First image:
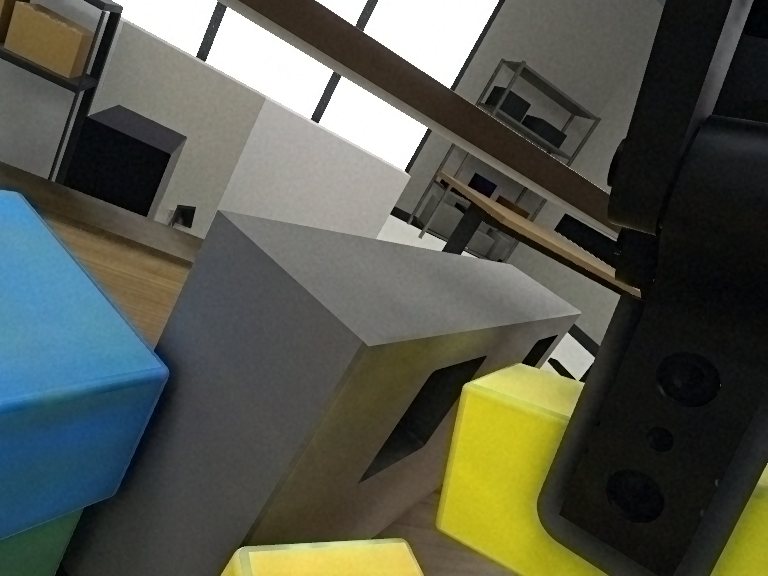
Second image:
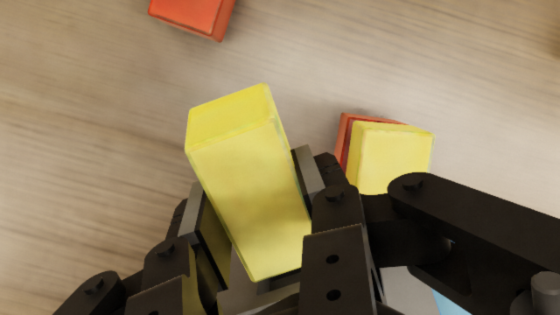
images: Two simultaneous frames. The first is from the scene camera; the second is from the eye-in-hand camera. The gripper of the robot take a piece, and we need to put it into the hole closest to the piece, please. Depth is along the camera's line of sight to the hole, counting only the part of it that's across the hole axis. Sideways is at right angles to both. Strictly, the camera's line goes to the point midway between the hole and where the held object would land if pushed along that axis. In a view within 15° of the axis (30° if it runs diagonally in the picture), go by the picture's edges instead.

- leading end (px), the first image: [477, 435]
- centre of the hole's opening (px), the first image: [427, 414]
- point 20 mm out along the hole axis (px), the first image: [499, 481]
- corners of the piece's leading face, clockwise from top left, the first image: [460, 381], [515, 360], [490, 477], [431, 528]
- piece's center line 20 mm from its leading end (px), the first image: [575, 476]
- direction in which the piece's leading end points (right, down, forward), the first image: [-0.81, -0.21, 0.55]
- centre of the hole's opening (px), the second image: [293, 266]
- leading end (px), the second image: [284, 245]
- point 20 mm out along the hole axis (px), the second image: [276, 222]
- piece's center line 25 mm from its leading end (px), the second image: [264, 197]
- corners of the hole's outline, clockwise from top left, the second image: [261, 262], [326, 240], [332, 270], [255, 296]
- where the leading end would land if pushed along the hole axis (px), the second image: [294, 270]
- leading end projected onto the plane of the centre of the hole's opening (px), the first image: [437, 399]

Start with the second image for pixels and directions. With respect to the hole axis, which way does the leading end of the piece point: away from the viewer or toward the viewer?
away

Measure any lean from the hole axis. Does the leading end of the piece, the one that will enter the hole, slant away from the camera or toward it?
away

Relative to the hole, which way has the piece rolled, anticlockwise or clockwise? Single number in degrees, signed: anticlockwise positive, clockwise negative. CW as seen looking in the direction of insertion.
2.5

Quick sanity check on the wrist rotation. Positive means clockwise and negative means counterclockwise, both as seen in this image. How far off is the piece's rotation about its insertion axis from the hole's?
-2.5°

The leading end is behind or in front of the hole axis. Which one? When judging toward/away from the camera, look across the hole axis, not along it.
in front

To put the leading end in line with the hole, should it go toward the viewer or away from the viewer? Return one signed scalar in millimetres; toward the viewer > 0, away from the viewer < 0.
-4.4
